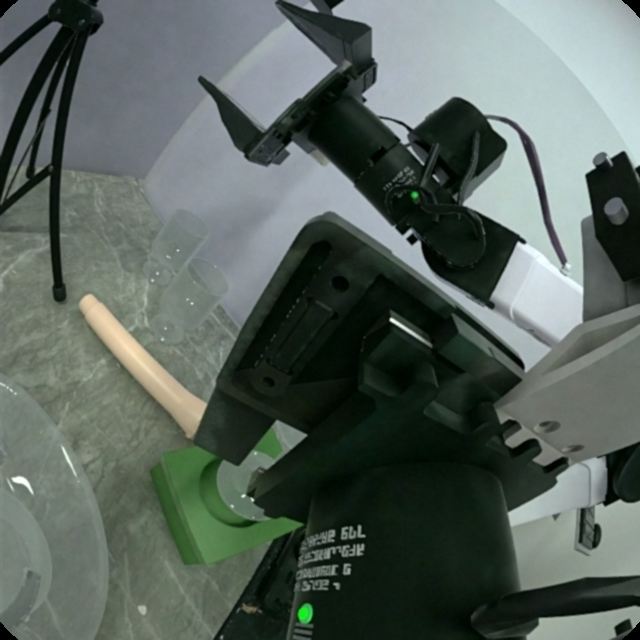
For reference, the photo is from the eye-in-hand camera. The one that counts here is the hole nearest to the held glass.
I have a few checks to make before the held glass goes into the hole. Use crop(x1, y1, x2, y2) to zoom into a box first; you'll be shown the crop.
crop(150, 420, 330, 600)
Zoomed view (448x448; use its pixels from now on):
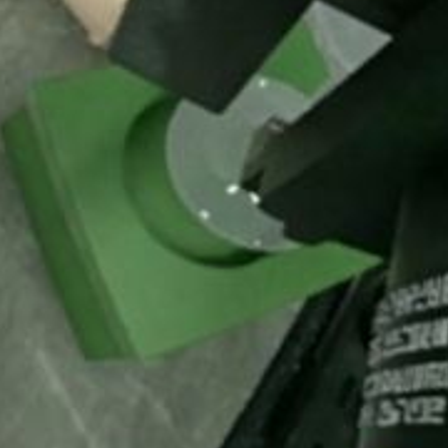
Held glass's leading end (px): (258, 161)
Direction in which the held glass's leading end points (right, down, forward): [-0.51, 0.72, 0.48]
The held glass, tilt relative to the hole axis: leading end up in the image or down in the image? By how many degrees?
8° down
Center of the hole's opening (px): (219, 172)
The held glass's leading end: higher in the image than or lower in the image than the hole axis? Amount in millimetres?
5 mm higher
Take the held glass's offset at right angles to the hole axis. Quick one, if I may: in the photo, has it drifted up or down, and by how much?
Up, 5 mm
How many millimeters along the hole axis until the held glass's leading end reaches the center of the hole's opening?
Hard to tell at this size: probably 0 to 13 mm. A closer look would help.
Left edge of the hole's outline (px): (122, 148)
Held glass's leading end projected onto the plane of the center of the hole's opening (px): (251, 166)
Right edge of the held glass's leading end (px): (344, 178)
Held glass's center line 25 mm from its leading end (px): (284, 137)
